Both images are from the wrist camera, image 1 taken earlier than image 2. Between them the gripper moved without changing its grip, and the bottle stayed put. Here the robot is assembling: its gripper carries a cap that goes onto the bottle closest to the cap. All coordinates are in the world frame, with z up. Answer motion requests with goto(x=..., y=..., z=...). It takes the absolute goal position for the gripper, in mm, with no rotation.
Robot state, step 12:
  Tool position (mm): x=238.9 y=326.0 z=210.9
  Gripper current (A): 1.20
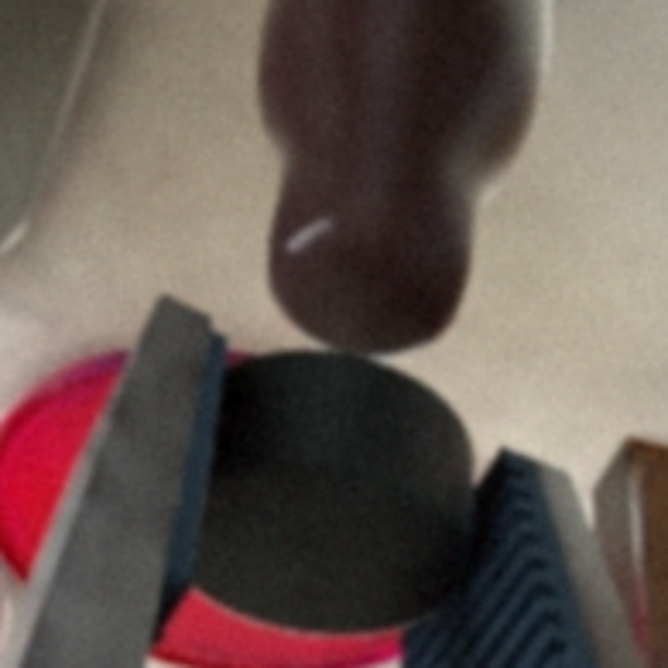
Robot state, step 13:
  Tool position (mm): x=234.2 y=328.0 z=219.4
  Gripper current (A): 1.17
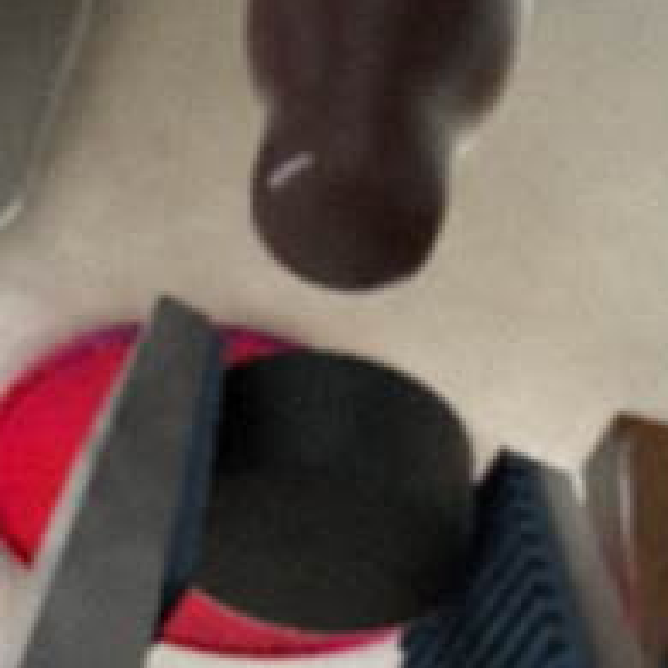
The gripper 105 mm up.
goto(x=234.2, y=328.0, z=324.4)
